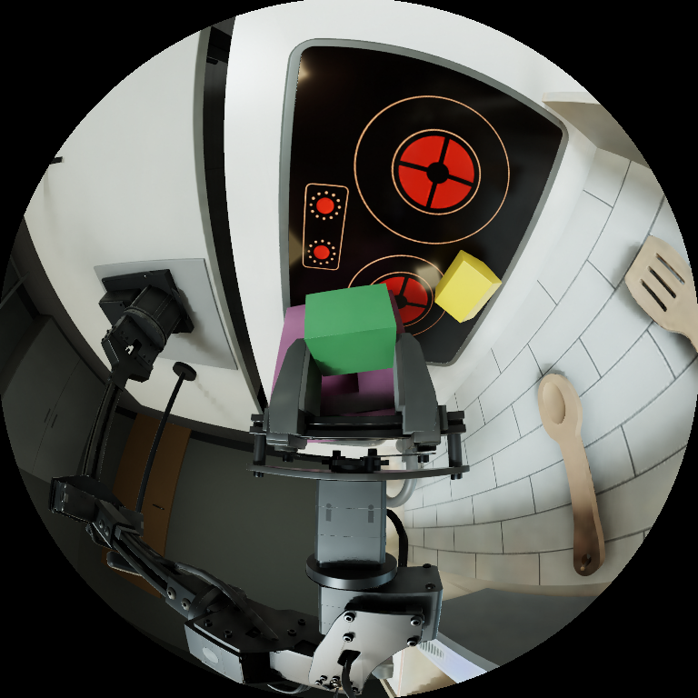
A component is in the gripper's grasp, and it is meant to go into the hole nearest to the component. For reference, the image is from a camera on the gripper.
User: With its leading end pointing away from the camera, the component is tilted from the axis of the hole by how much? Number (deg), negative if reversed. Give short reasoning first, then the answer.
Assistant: Leading end at x=356, y=351
30 mm back along its center line: x=349, y=318
If it were straight, that would be at x=346, y=310
The difference has a component of 7.2 px closer to the camera
At about 1.39 px/mm, that's 7.2 / 1.39 = 5.2 mm
Its rear end leans asin(5.2 / 30) = 10° that way, so its leading end points farther from the camera
=> 10
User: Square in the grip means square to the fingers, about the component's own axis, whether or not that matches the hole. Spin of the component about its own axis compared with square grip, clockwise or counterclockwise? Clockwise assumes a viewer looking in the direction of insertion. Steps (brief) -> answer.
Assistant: Across its leading end, its midline runs from x=322, y=356 to x=390, y=347
Square in the fingers, that would run from x=322, y=353 to x=390, y=350
So it's rolled about 6° counterclockwise
=> Counterclockwise
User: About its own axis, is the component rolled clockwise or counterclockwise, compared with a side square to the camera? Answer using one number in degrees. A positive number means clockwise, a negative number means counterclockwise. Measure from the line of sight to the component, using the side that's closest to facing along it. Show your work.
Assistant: Across its leading end, its midline runs from x=322, y=356 to x=390, y=347
Square to the camera, that would run from x=322, y=358 to x=389, y=345
So it's rolled about 4° clockwise
=> 4
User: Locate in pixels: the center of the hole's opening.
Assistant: x=322, y=375
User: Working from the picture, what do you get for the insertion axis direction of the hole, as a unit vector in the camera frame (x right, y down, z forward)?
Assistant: [0.17, 0.65, 0.74]
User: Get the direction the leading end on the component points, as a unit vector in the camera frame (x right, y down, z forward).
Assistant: [0.13, 0.52, 0.84]
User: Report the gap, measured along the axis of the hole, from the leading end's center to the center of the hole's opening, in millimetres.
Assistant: 15.5 mm
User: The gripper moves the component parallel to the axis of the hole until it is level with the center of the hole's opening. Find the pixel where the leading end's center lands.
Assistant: x=359, y=368
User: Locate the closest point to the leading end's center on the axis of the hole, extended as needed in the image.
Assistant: x=316, y=359
